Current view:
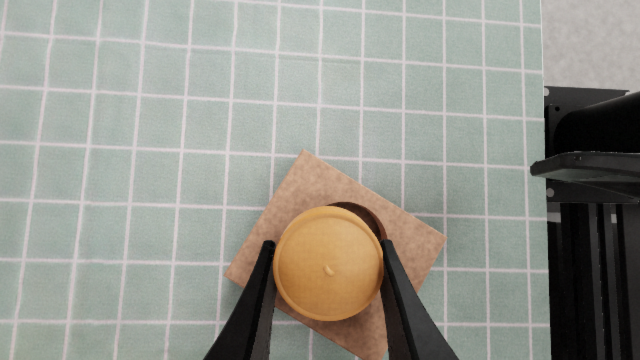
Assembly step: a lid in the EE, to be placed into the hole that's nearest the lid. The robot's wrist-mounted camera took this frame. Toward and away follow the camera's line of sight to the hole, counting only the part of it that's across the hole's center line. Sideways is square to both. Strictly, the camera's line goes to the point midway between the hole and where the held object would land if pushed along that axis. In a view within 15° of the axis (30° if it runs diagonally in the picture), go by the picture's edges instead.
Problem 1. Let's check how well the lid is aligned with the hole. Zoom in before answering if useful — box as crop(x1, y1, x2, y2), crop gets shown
crop(220, 140, 440, 360)
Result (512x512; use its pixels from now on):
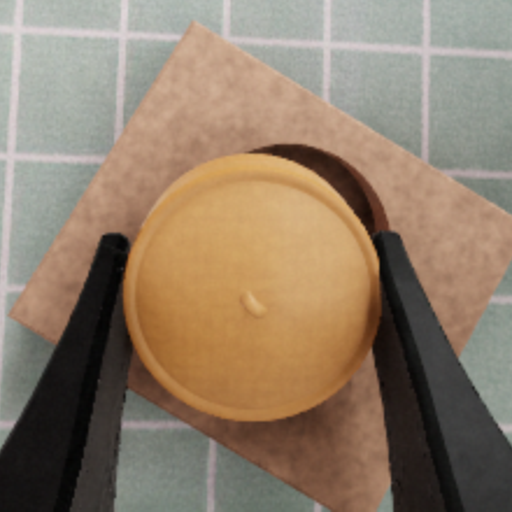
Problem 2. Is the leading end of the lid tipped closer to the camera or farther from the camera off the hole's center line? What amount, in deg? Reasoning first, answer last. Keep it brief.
Leading end at x=250, y=266
20 mm back along its center line: x=253, y=301
If it were straight, that would be at x=258, y=291
The difference has a component of 7.6 px farther from the camera
At about 4.41 px/mm, that's 7.6 / 4.41 = 1.7 mm
Its back end leans asin(1.7 / 20) = 5° that way, so its leading end points closer to the camera
Final answer: closer, 5°
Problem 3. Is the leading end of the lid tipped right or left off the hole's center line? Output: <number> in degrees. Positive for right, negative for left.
6
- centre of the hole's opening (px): x=289, y=248
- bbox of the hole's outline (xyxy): [183, 143, 392, 357]
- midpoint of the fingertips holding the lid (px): x=251, y=246
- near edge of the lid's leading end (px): x=199, y=165
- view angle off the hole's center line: 16°
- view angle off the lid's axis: 23°
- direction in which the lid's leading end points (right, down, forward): [0.00, -0.06, 1.00]
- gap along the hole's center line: 14.6 mm
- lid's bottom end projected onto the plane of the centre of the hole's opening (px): x=246, y=252
